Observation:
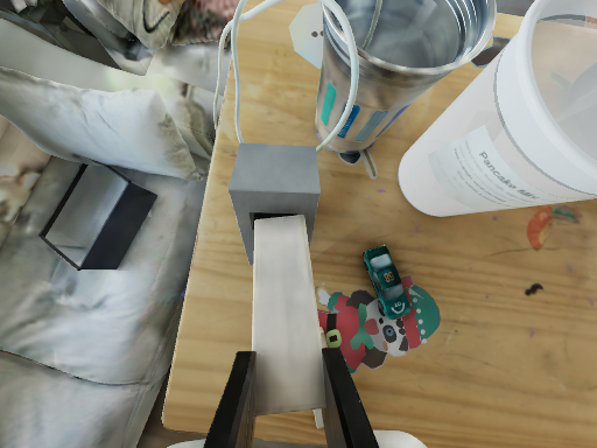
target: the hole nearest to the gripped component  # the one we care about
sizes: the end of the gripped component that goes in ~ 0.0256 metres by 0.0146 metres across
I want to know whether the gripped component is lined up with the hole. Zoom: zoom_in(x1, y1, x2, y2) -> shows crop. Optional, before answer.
zoom_in(150, 168, 430, 448)
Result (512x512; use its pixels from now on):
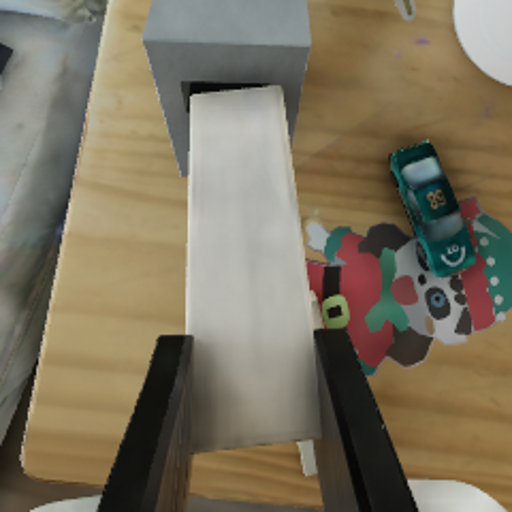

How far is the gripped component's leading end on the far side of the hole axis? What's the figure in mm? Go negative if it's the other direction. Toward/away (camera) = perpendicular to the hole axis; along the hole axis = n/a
-3.1

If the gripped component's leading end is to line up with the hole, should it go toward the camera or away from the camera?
Away

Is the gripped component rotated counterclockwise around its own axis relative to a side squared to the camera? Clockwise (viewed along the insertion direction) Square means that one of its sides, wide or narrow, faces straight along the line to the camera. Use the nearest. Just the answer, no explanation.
Yes

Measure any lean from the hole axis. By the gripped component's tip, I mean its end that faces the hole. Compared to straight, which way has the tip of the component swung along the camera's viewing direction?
Toward the camera

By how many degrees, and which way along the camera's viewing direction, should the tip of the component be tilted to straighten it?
2.9° away from the camera

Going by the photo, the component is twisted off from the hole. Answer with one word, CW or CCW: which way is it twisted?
CCW

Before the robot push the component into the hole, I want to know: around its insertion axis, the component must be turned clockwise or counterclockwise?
Clockwise

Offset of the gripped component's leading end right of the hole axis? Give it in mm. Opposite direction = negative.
3.7

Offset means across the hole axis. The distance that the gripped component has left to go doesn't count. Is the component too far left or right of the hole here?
right

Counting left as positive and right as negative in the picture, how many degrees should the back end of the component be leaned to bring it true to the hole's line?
5.1°

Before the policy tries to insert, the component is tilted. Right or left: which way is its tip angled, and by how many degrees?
Left, 5.1 degrees

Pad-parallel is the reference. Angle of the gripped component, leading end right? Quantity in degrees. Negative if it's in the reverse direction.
-3.7
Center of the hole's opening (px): [226, 98]
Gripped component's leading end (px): [238, 102]
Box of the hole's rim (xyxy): [179, 81, 271, 114]
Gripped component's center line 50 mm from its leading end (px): [249, 288]
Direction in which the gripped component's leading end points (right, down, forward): [-0.09, -0.83, 0.55]
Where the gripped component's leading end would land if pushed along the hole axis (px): [239, 93]
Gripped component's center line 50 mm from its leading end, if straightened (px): [230, 287]
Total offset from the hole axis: 4.8 mm
